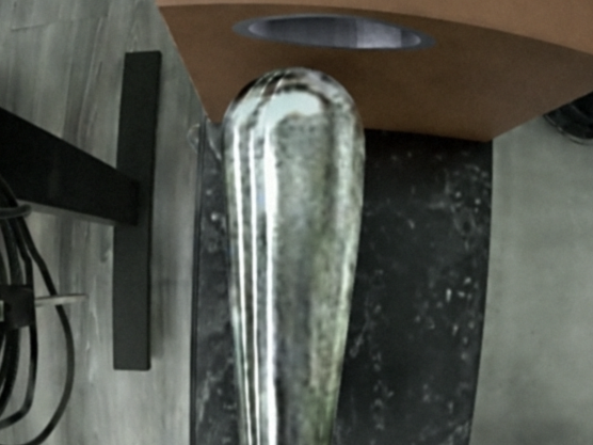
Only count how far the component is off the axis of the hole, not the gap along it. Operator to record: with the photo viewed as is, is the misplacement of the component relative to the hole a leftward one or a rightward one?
Leftward

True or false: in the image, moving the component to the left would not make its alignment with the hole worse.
False

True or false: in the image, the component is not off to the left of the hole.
False

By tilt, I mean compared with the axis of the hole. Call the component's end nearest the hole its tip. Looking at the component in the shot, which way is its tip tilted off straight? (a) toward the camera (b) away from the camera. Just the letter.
b
